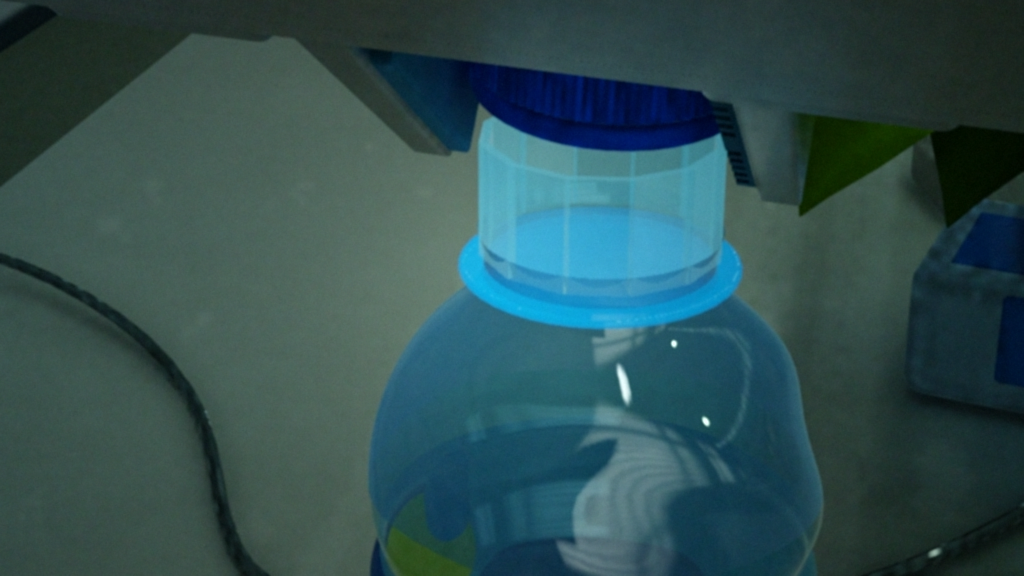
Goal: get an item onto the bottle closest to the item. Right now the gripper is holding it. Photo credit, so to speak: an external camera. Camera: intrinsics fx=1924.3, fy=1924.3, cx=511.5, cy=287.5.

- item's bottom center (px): (610, 87)
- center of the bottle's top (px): (602, 135)
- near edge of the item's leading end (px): (608, 154)
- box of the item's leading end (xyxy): [470, 27, 752, 154]
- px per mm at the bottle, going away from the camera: 2.4
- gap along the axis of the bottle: 5.5 mm
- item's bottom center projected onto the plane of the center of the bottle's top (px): (609, 123)
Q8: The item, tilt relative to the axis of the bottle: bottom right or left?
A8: left
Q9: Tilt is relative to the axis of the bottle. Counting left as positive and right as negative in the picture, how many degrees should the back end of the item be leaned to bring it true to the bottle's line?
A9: 2°
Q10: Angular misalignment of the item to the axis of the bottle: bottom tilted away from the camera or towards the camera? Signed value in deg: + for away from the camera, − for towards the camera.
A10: 7
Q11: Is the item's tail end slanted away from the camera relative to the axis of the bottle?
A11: no
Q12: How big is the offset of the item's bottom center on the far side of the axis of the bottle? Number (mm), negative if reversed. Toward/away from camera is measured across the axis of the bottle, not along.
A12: 4.9
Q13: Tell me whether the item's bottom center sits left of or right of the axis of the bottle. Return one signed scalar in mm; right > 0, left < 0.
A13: 1.0
